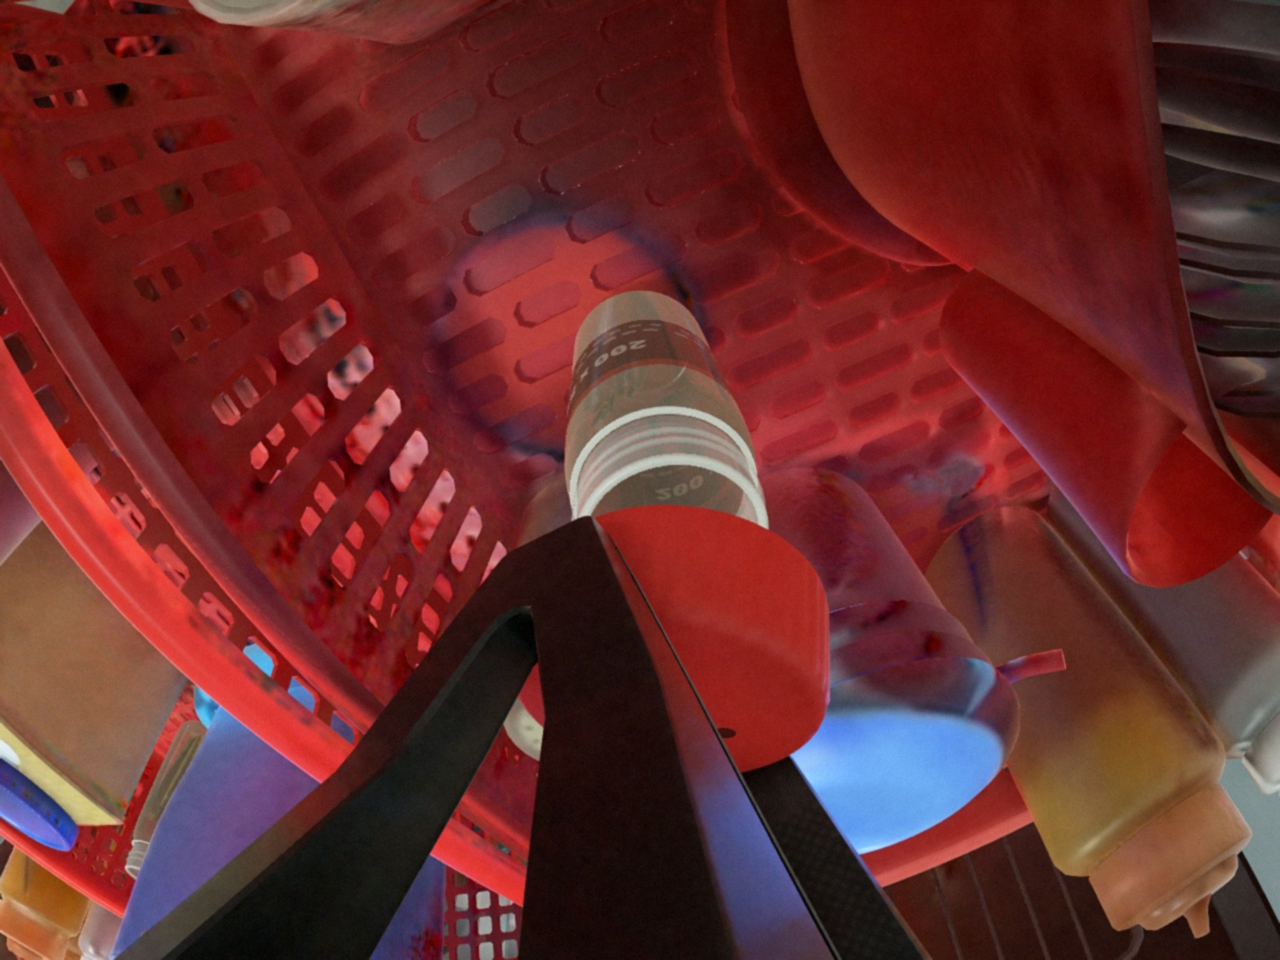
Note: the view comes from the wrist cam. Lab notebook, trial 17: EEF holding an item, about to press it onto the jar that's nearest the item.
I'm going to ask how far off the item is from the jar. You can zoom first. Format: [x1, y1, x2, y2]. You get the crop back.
[360, 280, 890, 810]
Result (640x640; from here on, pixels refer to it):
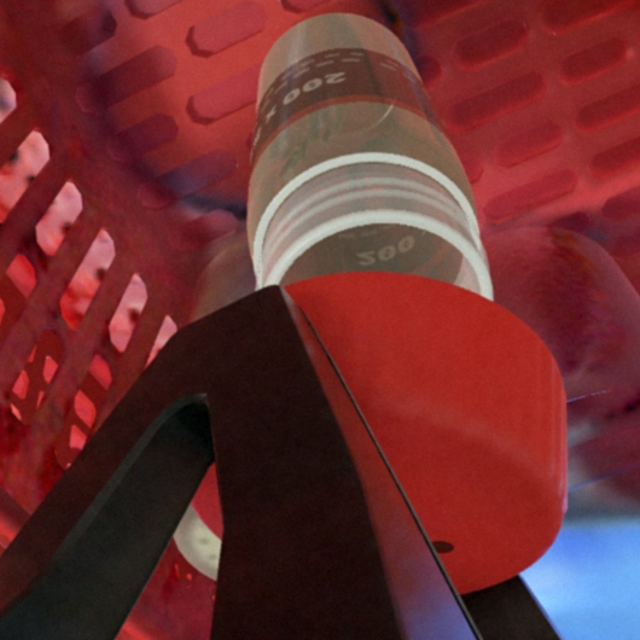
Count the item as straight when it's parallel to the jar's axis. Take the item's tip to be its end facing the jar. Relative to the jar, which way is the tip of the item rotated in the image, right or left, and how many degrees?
Right, 13 degrees
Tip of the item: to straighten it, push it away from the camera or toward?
Away
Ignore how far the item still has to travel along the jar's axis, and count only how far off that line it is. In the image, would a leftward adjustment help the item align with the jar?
No
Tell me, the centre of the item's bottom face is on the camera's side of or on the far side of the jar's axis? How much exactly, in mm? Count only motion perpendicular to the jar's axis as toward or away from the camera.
camera's side, 3.3 mm
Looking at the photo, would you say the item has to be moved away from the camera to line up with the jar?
Yes
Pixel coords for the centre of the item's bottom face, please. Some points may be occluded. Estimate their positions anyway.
(386, 404)
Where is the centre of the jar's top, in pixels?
(378, 316)
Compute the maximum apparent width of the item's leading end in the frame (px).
353 px
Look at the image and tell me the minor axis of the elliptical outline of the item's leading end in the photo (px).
226 px
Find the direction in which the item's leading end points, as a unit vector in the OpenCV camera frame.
[0.15, -0.62, 0.77]
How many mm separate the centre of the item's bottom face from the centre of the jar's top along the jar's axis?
21.7 mm
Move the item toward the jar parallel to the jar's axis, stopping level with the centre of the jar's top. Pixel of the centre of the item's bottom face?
(369, 299)
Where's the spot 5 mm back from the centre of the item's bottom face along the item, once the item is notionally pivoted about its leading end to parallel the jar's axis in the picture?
(391, 434)
